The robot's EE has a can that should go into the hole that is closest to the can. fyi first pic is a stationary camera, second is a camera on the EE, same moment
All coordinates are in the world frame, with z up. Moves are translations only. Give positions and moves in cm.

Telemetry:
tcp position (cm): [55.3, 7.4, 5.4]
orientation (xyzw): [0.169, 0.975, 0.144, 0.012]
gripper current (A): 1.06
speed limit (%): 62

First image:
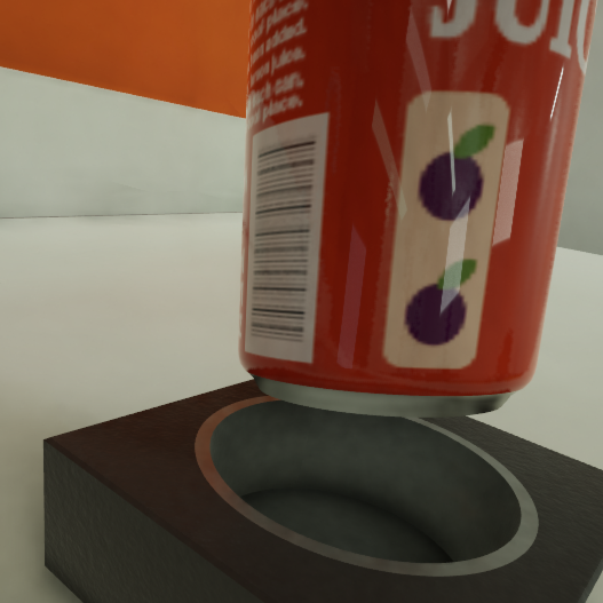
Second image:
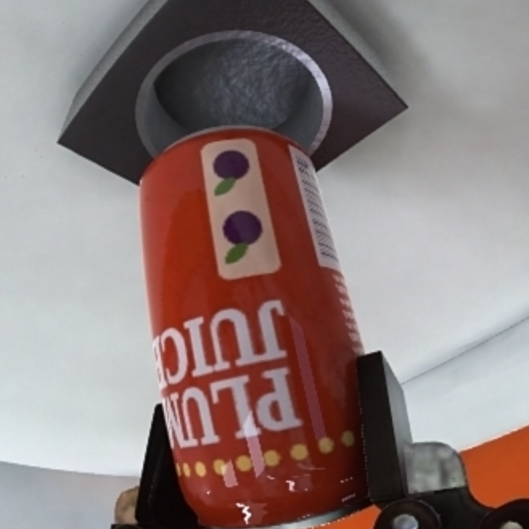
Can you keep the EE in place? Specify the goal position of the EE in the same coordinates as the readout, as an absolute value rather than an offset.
[55.3, 7.4, 5.4]

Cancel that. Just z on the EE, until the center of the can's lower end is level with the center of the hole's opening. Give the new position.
[55.3, 7.4, 4.5]

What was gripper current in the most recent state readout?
1.06 A
